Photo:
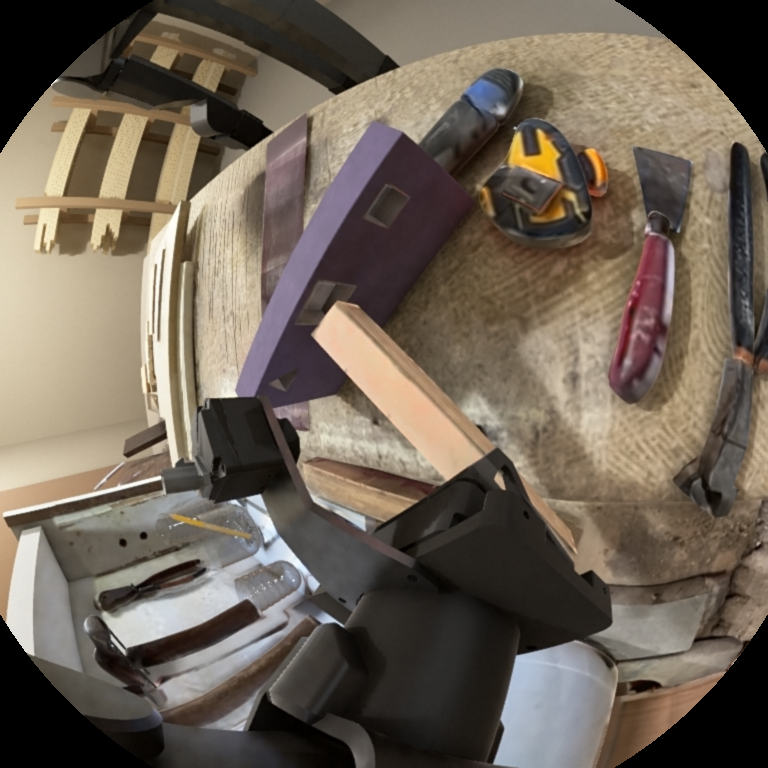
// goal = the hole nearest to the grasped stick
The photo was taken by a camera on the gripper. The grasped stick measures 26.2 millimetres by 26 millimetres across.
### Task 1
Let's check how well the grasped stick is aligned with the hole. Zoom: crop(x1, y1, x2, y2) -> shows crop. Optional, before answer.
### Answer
crop(230, 240, 430, 440)
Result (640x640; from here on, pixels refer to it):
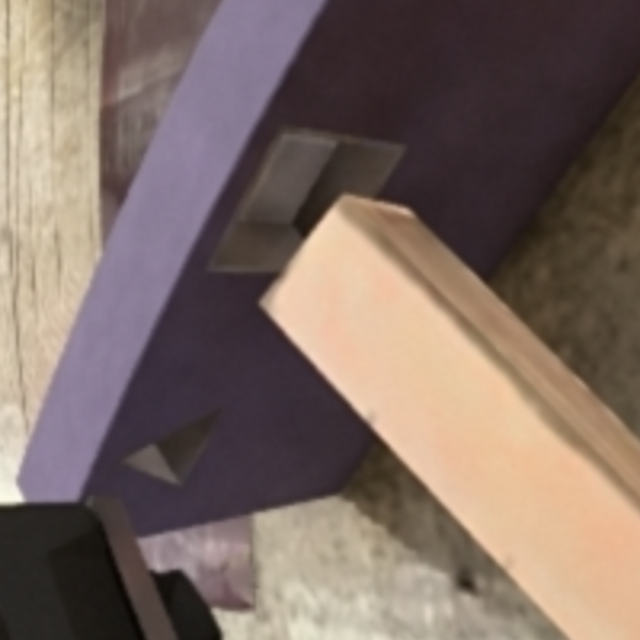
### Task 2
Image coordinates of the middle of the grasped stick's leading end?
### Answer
(335, 253)
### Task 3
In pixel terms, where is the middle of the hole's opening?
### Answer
(307, 206)
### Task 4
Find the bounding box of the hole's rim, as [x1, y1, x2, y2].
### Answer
[213, 133, 398, 267]
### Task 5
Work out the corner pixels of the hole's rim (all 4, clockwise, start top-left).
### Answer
(284, 133), (398, 151), (327, 267), (213, 266)
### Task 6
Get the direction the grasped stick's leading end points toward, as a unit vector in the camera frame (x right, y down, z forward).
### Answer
[-0.68, -0.72, 0.16]
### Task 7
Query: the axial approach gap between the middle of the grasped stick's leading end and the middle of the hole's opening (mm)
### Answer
13.2
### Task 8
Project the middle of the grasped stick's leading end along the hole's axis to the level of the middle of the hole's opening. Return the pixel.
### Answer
(300, 211)
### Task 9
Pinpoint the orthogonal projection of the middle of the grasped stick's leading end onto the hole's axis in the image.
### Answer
(342, 247)
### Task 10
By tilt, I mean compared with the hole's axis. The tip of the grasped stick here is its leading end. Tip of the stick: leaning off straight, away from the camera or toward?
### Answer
Toward
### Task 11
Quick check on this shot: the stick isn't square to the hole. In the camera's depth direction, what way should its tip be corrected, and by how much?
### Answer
Away from the camera, 10°
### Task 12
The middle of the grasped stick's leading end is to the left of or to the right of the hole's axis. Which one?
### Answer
left
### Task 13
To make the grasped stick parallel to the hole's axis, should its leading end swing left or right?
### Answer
right
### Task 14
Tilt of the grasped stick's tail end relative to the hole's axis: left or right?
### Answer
right
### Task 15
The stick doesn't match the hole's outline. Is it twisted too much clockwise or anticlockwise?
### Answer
clockwise
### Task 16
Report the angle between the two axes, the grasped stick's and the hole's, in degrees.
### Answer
11
